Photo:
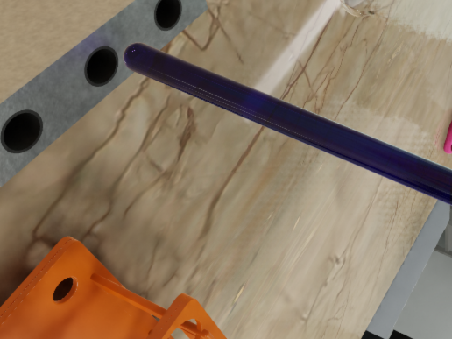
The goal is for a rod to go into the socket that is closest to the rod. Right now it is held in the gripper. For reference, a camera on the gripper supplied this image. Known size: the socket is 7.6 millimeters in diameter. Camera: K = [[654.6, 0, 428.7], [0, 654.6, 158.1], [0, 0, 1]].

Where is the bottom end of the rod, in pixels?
x=127, y=52
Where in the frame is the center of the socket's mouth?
x=101, y=66
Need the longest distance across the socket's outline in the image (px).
36 px
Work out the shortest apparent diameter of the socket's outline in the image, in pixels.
27 px
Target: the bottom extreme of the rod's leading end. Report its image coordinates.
x=122, y=64
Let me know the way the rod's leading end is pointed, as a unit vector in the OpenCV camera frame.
[-0.90, -0.36, 0.25]
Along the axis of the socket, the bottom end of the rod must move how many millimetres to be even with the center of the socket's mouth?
2.3 mm
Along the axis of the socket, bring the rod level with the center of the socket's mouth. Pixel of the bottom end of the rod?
x=119, y=49
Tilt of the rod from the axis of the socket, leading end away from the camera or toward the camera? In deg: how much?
Toward, 1 degree
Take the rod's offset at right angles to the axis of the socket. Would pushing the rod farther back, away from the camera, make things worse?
Yes
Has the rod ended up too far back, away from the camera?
Yes
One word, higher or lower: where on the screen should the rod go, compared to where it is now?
lower
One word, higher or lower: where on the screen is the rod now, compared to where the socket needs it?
higher
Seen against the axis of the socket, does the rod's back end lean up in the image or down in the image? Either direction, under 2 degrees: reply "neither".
neither
